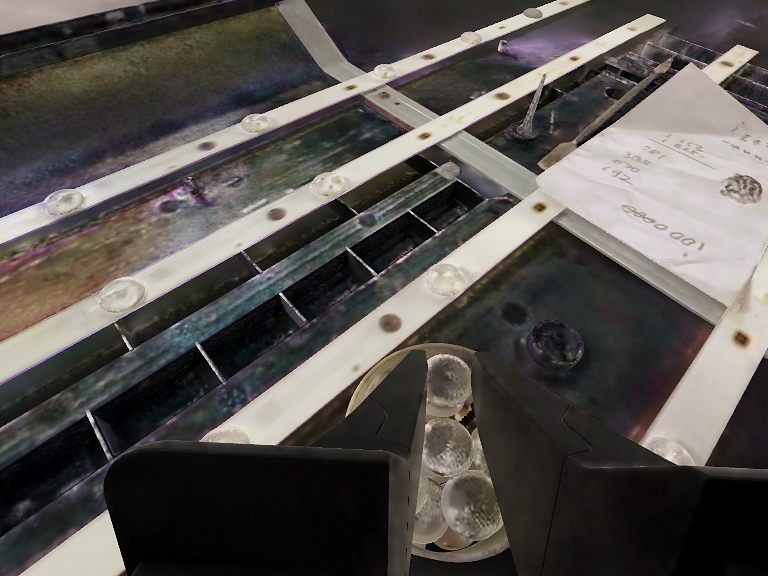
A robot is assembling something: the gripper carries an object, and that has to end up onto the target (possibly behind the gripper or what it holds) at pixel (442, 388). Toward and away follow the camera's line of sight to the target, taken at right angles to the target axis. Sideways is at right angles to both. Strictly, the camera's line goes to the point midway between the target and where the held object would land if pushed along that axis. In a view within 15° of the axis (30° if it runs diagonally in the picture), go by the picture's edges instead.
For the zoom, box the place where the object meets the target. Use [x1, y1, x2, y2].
[390, 330, 490, 430]
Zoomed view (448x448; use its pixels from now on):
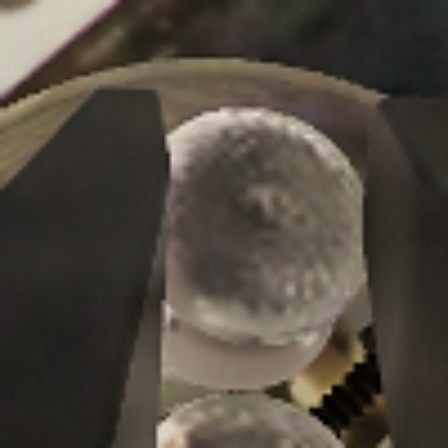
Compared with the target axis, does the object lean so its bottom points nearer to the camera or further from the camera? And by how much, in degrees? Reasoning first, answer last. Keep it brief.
Bottom at (250, 227)
10 mm back along its center line: (271, 178)
If it were straight, that would be at (277, 164)
The difference has a component of 15.8 px nearer to the camera
At about 14.74 px/mm, that's 15.8 / 14.74 = 1.1 mm
Its upper end leans asin(1.1 / 10) = 6° that way, so its bottom points further from the camera
Answer: further, 6°
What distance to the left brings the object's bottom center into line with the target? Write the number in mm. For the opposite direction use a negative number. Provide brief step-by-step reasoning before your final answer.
Bottom at (250, 227), target at (233, 261)
Gap along the axis ≈ 6.1 mm
Pushed straight on, it lands at (234, 261)
Its miss has a component of 0.7 px to the right
Scale that way ≈ 14.98 px/mm
Offset = 0.7 / 14.98 = 0.0 mm
Answer: 0.0
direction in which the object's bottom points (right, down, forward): [0.01, 0.50, 0.86]
